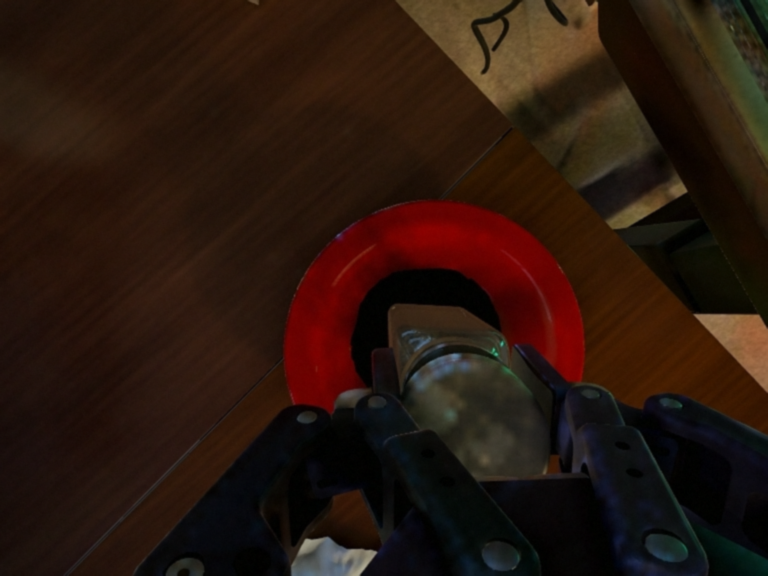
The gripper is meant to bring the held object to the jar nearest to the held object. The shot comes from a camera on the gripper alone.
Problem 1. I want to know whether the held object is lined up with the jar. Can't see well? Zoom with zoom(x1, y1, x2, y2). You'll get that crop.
zoom(330, 290, 570, 530)
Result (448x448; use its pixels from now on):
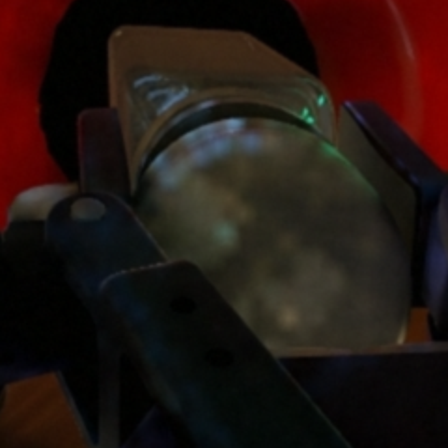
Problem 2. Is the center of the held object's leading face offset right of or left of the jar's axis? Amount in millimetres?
0.3 mm left
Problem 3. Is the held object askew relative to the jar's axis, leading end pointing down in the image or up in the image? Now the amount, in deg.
4° down
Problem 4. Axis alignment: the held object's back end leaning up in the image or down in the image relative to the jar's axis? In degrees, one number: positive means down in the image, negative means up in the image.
-4
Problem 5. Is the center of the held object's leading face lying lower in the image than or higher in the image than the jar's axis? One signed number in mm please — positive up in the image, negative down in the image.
-3.5
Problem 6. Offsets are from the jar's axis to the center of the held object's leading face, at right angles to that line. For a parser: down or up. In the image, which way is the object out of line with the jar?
down
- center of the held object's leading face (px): (258, 259)
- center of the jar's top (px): (249, 222)
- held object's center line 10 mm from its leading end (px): (272, 277)
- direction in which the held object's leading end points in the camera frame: [-0.03, 0.03, 1.00]
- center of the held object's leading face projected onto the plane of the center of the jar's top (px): (247, 242)
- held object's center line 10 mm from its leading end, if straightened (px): (272, 281)
